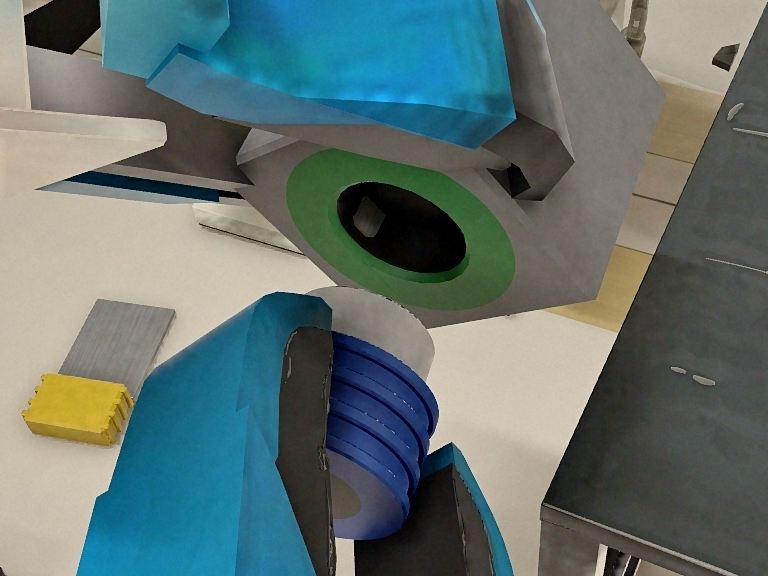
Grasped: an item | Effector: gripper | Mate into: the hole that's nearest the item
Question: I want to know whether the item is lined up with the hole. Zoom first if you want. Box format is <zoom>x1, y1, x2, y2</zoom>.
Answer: <zoom>180, 120, 570, 510</zoom>
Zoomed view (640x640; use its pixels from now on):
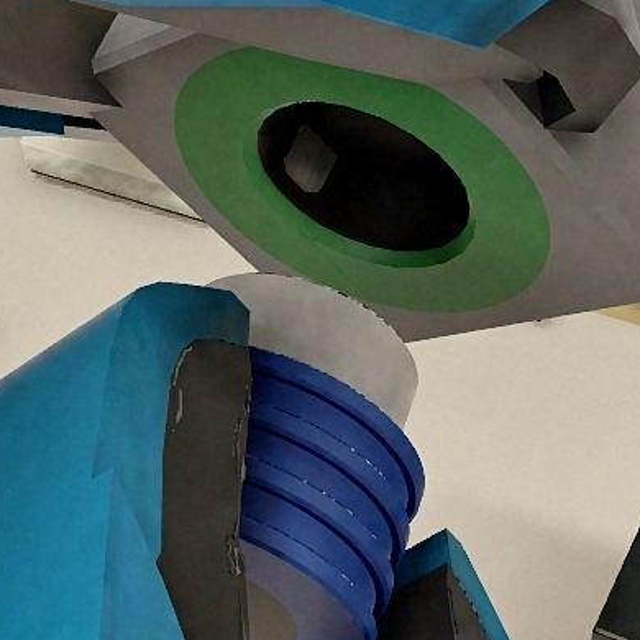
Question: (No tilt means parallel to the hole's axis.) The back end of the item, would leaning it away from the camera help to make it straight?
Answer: Yes
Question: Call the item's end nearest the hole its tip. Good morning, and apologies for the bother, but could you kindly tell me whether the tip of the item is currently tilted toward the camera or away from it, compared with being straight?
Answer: Away
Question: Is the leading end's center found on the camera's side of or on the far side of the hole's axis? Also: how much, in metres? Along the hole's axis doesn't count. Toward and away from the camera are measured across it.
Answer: 0.0067 m to the camera's side
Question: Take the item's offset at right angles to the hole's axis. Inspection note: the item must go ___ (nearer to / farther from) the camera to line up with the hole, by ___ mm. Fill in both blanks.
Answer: Farther from, 6.7 mm
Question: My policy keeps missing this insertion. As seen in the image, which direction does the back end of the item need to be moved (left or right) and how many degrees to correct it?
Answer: Left, 3.0 degrees
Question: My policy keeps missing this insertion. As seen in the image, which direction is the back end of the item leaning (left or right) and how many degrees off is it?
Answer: Right, 3.0 degrees
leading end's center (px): x=303, y=345
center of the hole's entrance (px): x=357, y=186
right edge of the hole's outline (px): x=466, y=237
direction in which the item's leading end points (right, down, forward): [0.30, -0.77, 0.57]
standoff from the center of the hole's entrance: 0.0307 m
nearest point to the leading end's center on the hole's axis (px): x=275, y=358
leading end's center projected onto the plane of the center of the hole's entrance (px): x=385, y=170
